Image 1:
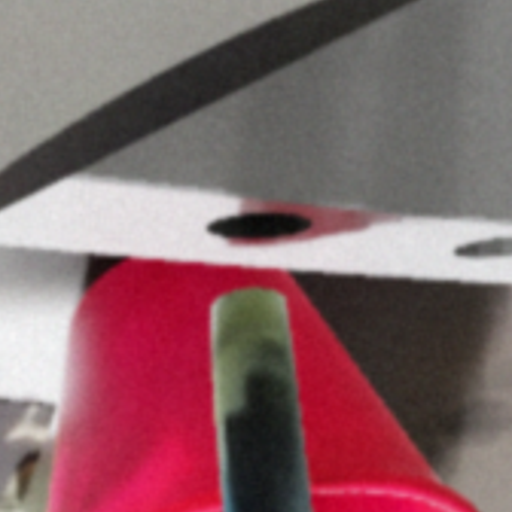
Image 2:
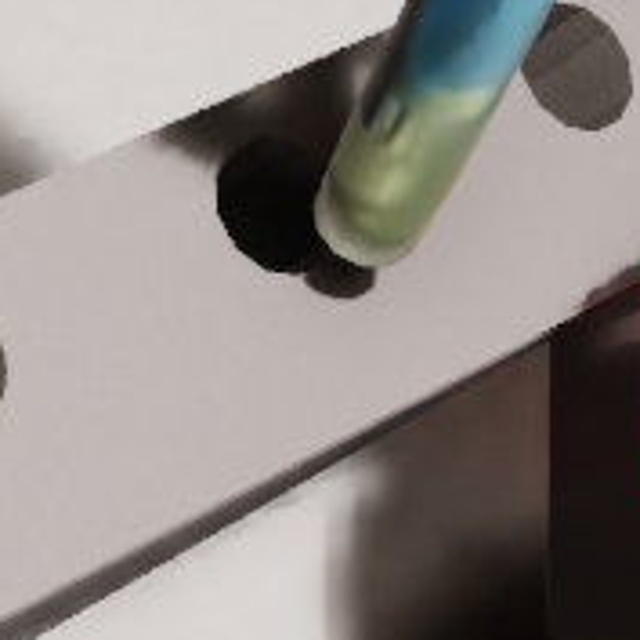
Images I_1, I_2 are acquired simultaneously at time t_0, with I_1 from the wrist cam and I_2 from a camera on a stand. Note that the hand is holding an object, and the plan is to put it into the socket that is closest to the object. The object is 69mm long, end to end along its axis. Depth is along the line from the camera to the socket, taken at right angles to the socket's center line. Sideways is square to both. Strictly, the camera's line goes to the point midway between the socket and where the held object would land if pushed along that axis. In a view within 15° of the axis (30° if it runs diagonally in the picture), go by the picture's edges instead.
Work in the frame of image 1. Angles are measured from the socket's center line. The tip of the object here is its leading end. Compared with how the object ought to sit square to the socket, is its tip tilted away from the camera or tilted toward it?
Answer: Away from the camera
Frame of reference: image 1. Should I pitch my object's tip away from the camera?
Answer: No.
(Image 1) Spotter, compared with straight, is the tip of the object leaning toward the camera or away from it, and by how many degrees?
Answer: Away from the camera, 17°
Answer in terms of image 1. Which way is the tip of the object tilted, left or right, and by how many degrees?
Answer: Left, 3 degrees
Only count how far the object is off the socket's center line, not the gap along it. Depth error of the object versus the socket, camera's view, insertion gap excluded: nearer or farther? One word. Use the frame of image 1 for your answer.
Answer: farther
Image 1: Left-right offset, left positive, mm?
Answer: 1.6 mm
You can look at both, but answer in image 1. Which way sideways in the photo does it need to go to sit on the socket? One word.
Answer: right
